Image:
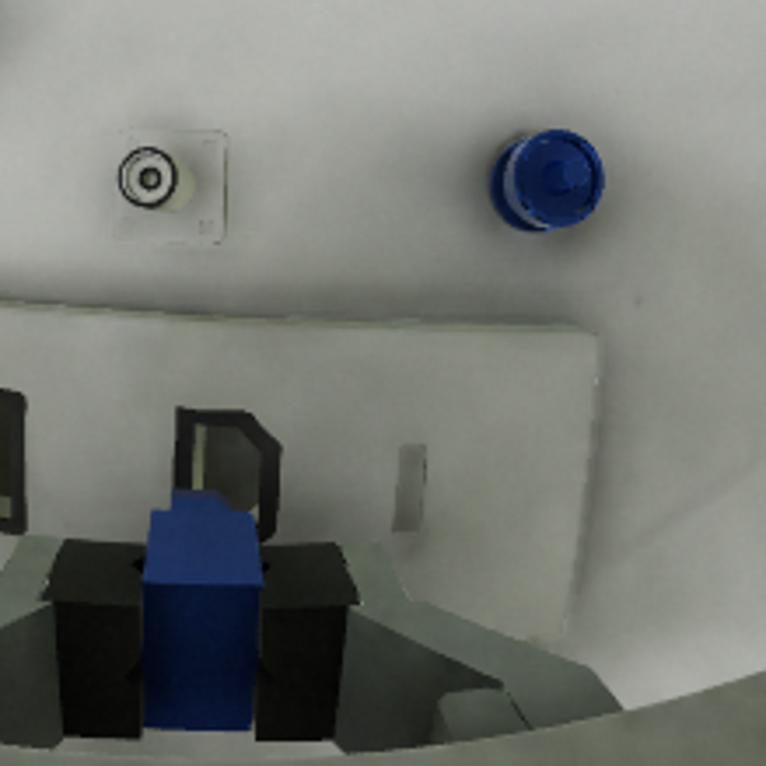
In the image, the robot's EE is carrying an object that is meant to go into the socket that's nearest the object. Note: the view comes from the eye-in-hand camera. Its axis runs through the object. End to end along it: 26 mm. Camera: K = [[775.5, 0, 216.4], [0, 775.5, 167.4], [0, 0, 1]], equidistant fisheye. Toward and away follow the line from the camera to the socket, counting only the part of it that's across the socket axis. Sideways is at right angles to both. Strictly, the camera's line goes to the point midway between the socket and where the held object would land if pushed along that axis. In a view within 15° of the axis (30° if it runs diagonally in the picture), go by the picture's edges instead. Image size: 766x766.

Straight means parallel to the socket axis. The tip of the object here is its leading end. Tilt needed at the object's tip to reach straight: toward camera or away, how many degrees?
Away, 5°
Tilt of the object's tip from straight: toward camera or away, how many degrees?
Toward, 5°
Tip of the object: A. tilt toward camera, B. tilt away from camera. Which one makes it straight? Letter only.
B
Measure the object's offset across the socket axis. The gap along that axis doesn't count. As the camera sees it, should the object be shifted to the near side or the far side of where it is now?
the near side
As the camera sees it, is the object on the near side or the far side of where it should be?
the far side
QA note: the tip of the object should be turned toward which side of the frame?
Right
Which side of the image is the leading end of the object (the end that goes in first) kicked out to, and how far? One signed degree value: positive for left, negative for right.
11°
